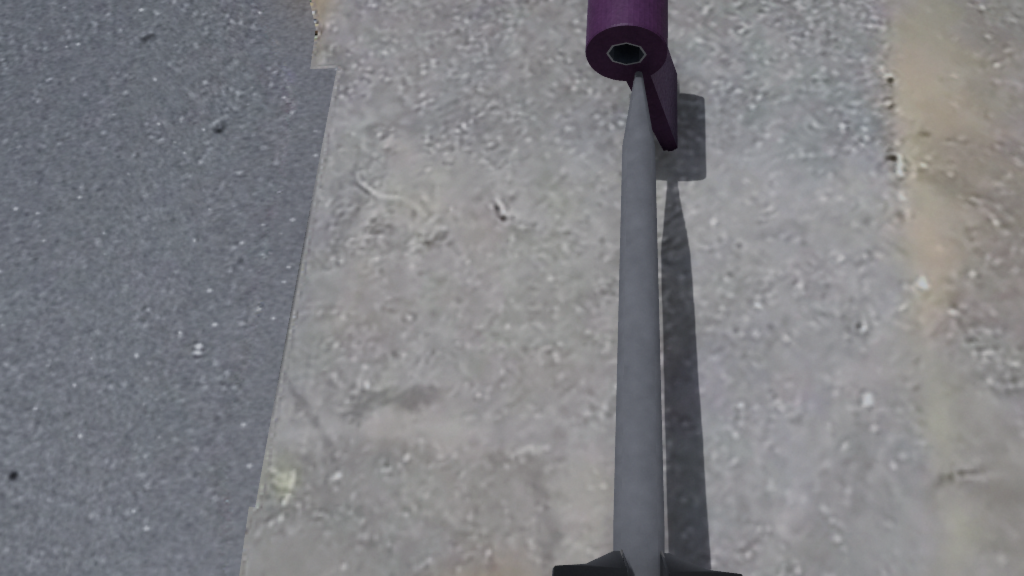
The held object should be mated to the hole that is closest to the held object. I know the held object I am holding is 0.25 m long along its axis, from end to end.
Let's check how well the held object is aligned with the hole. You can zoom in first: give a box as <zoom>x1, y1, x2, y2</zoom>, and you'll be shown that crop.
<zoom>540, 10, 700, 170</zoom>
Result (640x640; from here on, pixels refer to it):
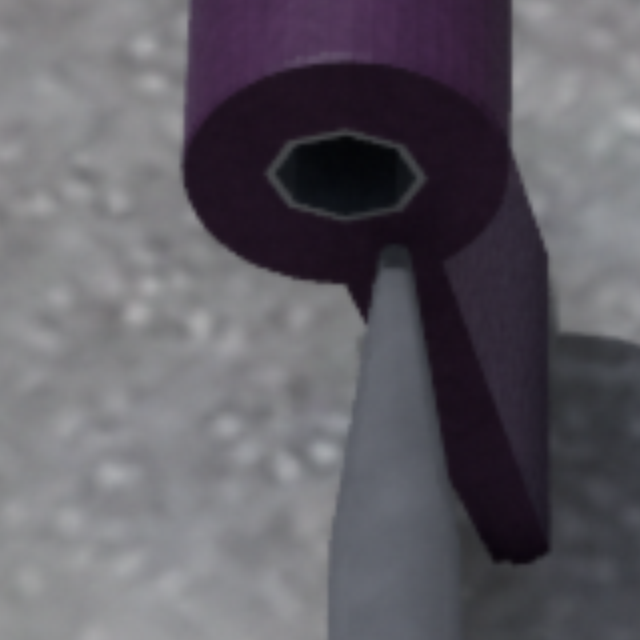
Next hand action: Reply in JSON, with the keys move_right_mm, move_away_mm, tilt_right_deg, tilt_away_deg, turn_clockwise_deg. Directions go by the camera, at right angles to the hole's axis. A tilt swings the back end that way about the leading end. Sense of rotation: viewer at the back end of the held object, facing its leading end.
{"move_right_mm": -3.2, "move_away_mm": -6.4, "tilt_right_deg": -1, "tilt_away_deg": 4, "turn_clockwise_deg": 0}
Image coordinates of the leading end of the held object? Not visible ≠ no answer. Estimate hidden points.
(394, 255)
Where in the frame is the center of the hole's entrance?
(345, 176)
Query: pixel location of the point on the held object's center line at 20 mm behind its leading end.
(393, 484)
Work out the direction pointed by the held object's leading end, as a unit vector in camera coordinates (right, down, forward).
[0.06, -0.82, 0.58]
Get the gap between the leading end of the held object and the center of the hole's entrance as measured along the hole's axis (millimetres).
0.9
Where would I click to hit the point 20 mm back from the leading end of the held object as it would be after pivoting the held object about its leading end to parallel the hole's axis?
(390, 499)
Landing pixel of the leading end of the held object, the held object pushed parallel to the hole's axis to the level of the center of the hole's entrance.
(394, 245)
